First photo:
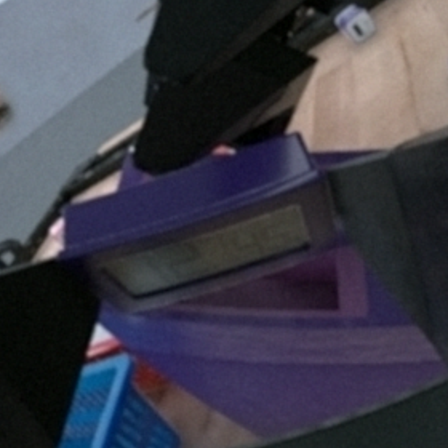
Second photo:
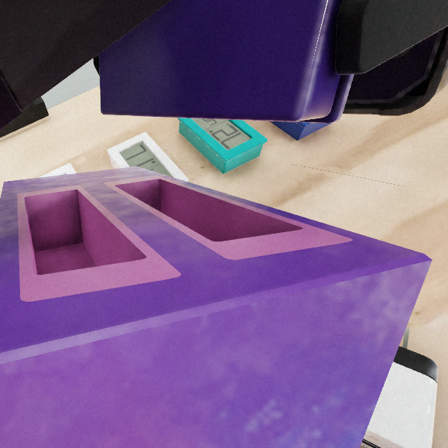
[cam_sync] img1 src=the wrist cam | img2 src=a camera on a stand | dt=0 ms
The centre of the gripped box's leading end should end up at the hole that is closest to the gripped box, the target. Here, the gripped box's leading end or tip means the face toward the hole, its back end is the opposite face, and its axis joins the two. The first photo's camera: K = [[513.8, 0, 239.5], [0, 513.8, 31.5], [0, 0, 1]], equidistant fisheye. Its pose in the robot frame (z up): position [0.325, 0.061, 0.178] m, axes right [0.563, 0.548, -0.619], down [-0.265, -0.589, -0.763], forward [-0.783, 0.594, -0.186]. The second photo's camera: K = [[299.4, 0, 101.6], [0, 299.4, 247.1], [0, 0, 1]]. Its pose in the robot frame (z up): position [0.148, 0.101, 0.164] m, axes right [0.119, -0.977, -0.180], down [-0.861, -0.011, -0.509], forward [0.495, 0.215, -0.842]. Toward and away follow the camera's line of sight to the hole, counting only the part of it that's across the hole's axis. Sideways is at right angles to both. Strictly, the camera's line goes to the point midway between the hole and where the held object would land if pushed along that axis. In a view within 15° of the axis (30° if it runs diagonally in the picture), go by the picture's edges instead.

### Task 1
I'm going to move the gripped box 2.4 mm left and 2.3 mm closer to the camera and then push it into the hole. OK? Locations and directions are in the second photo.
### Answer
No. Swing the gripped box's back end 3.3° left and 3.1° farther from the camera, pivoting on its leading end. Turn it 20.2° clockwise, as seen from its back end. Then make that move, and push it straight in.
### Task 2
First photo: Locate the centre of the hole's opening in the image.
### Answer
(234, 279)
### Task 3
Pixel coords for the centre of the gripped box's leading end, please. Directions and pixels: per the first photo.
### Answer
(222, 261)
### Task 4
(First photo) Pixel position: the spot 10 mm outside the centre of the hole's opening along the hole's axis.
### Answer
(227, 265)
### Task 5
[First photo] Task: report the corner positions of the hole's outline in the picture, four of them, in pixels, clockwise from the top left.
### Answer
(142, 246), (341, 253), (340, 310), (129, 298)
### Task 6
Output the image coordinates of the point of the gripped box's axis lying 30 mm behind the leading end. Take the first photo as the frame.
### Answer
(183, 201)
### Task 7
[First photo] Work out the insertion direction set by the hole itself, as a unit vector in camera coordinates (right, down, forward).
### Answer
[0.17, 0.77, 0.61]
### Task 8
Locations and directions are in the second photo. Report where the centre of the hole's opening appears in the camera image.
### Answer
(178, 199)
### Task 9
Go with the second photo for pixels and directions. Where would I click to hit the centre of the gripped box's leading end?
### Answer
(190, 120)
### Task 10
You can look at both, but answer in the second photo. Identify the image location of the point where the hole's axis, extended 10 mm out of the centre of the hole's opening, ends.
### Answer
(179, 160)
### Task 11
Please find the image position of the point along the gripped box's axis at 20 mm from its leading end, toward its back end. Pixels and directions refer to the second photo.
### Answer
(199, 18)
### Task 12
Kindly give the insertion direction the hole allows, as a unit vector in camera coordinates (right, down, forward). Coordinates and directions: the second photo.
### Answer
[0.07, 0.92, 0.38]
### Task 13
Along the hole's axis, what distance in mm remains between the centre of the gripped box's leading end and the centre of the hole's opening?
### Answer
19.1 mm
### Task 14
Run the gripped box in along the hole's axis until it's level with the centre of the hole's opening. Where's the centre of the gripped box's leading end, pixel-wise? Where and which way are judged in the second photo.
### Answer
(187, 197)
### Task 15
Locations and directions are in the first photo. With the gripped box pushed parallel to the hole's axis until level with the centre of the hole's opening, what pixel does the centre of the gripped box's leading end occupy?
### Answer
(235, 289)
